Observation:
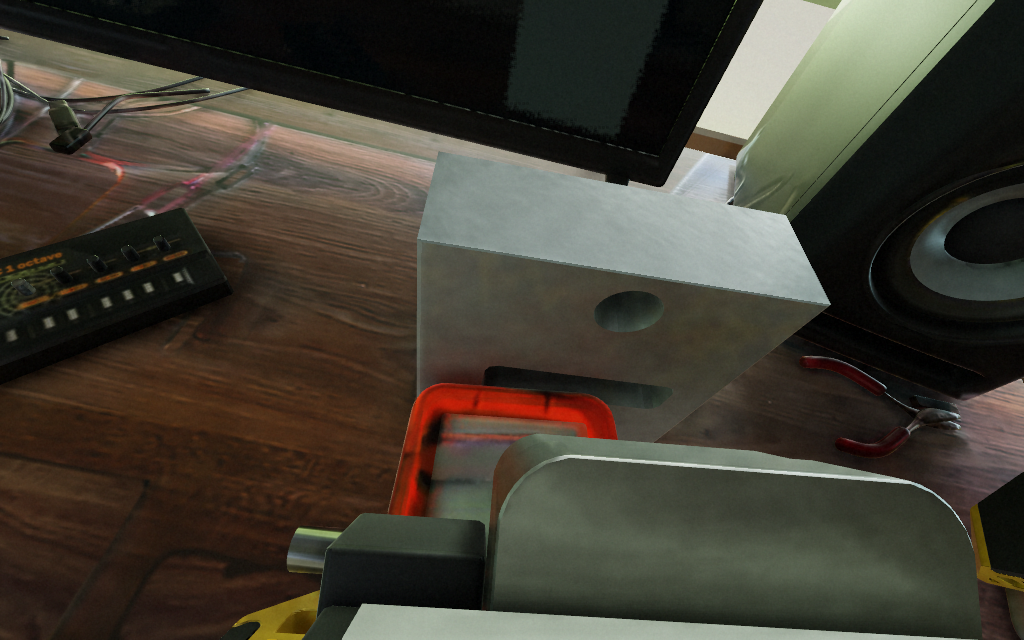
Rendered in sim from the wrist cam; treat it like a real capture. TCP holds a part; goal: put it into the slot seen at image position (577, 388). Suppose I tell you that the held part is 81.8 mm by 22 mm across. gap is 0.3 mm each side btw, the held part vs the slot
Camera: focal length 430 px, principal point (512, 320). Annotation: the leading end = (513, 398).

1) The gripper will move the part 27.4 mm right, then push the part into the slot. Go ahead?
No. Tilt the part's back end 11° farther from the camera, pivoting on its leading end. Roll it 6° clockwise, as seen from its back end. Then make that move, and push it straight in.
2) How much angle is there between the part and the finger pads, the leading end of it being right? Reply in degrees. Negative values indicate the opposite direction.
0
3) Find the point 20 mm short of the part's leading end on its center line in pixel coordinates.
(512, 439)
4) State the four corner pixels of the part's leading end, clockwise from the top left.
(434, 379), (595, 391), (586, 416), (435, 406)
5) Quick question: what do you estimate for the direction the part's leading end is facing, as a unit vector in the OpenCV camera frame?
[0.02, -0.68, 0.73]
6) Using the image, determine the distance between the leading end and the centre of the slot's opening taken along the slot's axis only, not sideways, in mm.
5.0 mm
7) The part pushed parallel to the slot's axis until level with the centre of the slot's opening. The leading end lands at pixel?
(514, 388)
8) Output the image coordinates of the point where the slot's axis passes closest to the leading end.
(577, 399)
